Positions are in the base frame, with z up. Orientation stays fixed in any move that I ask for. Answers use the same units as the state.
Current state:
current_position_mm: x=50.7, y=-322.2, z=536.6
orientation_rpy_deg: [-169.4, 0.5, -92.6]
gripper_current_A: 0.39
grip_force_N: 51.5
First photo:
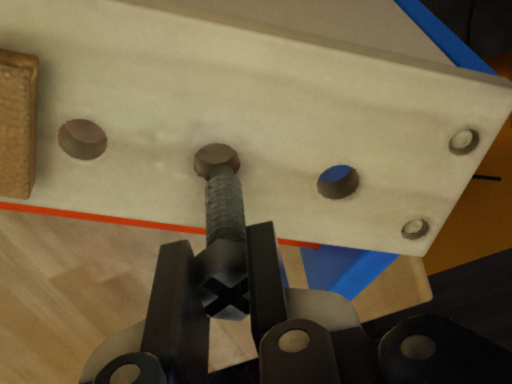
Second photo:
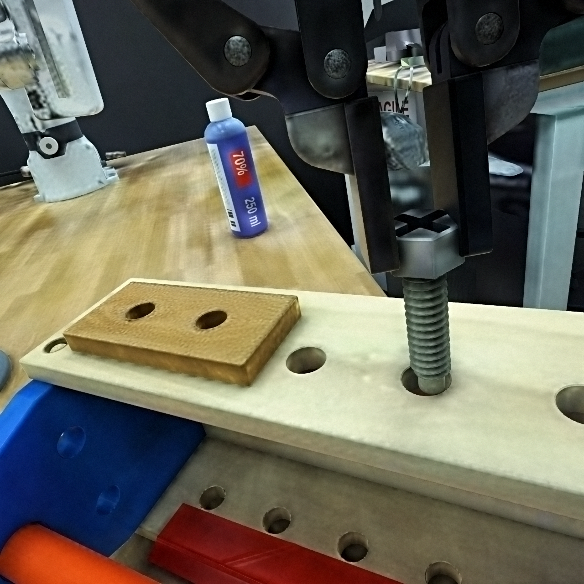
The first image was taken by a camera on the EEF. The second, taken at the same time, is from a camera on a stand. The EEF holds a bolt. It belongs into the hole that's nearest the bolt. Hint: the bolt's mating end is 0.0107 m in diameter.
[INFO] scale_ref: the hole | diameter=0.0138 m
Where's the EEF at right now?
x=50.7, y=-322.2, z=536.6
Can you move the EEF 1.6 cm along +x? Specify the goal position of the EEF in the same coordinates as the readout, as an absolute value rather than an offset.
x=66.7, y=-322.2, z=536.6
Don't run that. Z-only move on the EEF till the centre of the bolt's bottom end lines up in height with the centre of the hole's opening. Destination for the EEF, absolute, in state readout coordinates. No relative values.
x=50.7, y=-322.2, z=536.2
